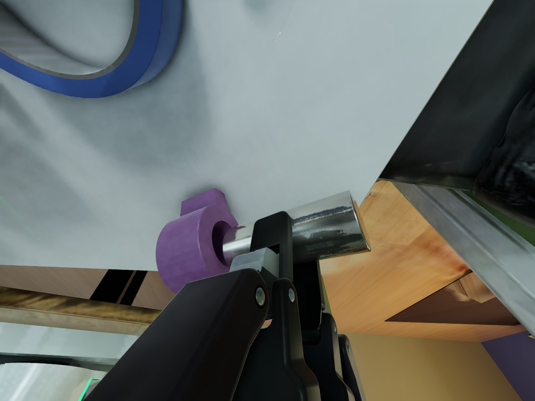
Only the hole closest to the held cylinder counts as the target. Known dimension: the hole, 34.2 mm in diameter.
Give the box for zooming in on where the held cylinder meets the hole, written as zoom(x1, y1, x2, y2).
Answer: zoom(190, 120, 400, 330)
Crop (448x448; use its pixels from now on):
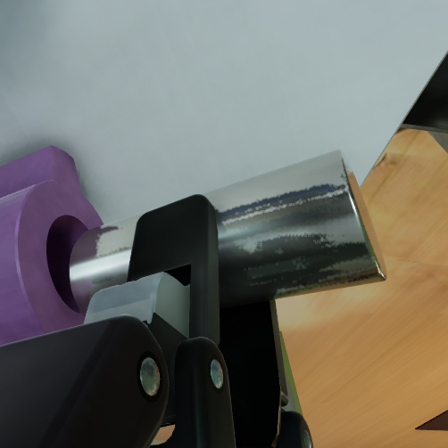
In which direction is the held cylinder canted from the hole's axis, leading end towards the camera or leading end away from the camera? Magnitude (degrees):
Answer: away, 12°
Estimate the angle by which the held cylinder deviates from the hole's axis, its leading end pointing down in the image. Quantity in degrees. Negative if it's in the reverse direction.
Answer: -2
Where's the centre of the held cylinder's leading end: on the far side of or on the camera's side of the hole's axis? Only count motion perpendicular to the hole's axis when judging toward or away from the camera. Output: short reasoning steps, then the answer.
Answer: Leading end at (103, 275), hole at (78, 262)
Gap along the axis ≈ 8.4 mm
Pushed straight in, it lands at (81, 282)
Its miss has a component of 1.5 px towards the camera
Scale that way ≈ 1.57 px/mm
Offset = 1.5 / 1.57 = 1.0 mm
Answer: camera's side
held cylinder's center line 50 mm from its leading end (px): (242, 241)
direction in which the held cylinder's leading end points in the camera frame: [-0.83, 0.31, 0.46]
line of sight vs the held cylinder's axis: 50°
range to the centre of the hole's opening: 14.2 cm
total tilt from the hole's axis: 12°
